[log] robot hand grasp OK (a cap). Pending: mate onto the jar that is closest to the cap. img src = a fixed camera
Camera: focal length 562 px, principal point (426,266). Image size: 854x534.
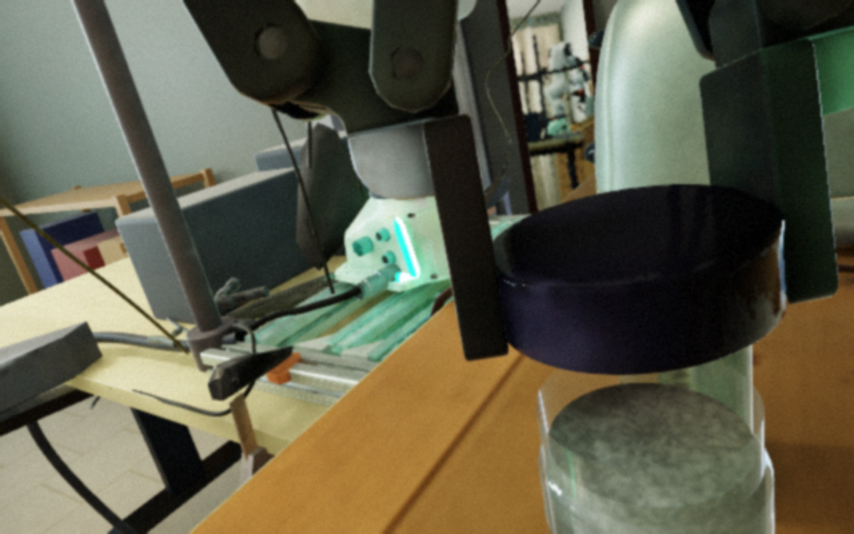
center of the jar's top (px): (645,435)
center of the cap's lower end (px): (630,300)
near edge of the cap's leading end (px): (637,376)
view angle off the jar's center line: 53 degrees
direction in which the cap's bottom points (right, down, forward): [0.25, 0.91, 0.34]
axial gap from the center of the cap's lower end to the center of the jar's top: 31 mm
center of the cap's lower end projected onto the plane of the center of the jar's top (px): (644,450)
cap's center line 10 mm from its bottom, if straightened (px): (625,243)
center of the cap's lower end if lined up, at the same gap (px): (632,289)
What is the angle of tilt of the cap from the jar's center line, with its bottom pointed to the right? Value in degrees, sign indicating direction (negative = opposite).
3
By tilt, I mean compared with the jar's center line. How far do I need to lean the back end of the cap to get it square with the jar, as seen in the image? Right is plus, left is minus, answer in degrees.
3°
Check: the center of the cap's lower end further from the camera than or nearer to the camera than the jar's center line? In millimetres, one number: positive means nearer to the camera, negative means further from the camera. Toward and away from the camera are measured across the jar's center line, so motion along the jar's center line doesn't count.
4
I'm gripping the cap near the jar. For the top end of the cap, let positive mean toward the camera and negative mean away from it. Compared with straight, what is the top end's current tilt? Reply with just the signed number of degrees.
2
